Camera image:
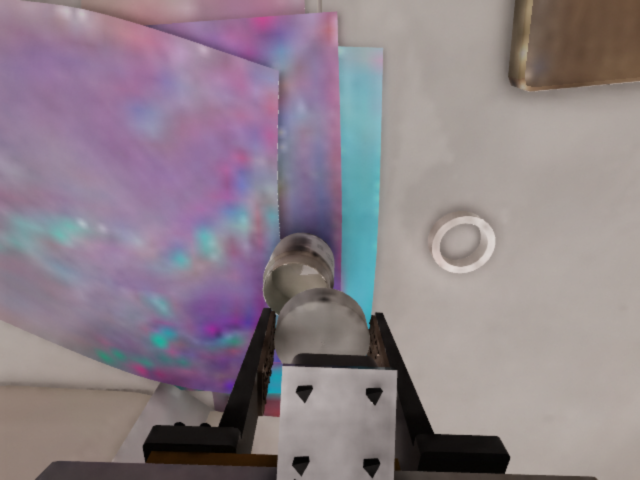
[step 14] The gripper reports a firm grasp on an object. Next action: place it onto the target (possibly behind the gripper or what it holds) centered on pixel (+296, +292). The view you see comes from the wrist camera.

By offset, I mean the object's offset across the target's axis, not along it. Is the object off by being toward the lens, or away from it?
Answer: Toward the lens, 5 mm.
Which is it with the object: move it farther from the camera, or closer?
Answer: Move it farther from the camera, 5 mm.
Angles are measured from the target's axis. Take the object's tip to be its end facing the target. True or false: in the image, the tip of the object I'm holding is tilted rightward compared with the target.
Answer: False
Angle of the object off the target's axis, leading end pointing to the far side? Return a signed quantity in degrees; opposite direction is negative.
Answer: 2
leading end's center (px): (321, 326)
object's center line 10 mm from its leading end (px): (322, 337)
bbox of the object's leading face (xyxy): [277, 286, 366, 363]
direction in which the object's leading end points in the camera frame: [-0.01, -0.34, 0.94]
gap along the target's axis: 41 mm
